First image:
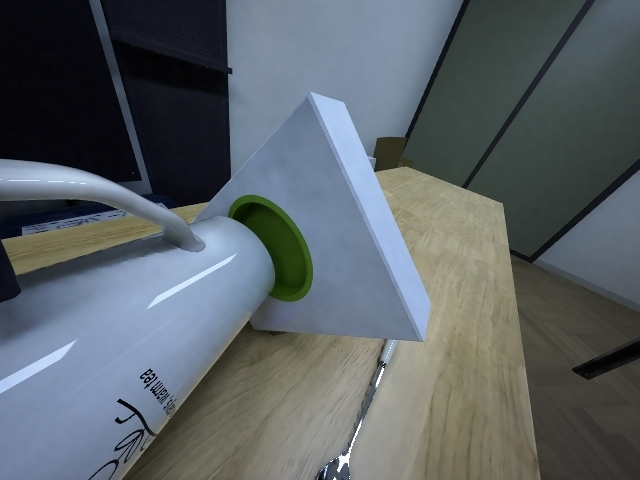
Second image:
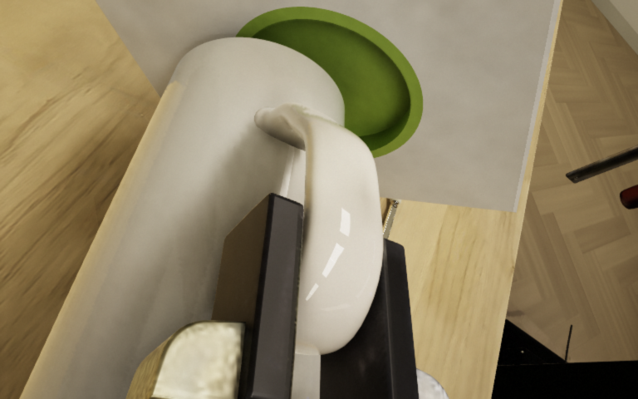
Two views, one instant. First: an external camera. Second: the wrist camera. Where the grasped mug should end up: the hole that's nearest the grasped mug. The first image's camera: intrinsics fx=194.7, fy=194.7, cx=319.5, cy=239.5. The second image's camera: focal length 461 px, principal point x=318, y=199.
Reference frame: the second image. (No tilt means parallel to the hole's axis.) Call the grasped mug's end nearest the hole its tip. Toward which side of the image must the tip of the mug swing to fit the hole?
Right
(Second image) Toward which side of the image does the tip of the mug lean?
Left
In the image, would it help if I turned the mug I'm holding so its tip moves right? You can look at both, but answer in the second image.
Yes
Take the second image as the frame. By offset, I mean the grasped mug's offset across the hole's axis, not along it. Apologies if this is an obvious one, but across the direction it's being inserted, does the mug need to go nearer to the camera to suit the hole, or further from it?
nearer
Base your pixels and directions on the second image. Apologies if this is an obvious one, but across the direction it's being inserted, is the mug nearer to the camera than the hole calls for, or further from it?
further
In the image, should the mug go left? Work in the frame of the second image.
No
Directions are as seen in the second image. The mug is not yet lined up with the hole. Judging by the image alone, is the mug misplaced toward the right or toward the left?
Toward the left
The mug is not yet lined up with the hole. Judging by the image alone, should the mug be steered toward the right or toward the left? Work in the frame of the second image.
Toward the right
